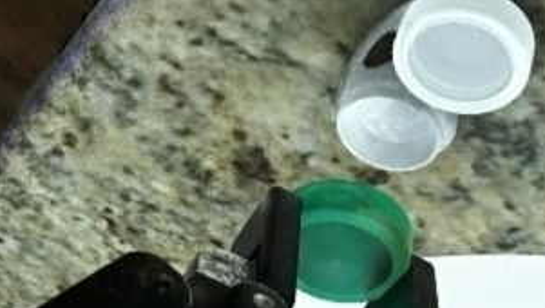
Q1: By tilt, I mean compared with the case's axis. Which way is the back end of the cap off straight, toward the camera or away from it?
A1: Toward the camera, by 5°.
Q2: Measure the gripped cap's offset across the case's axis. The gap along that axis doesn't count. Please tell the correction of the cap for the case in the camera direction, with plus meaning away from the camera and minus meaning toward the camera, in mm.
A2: +5.6 mm
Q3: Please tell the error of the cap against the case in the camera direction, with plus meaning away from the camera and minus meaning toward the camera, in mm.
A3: -5.6 mm
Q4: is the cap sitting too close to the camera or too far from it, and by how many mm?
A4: too close to the camera, 5.6 mm
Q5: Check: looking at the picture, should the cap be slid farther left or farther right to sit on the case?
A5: Farther right
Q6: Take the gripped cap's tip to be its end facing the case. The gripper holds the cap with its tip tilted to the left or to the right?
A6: The tip is tilted to the left.
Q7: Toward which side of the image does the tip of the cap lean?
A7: Left
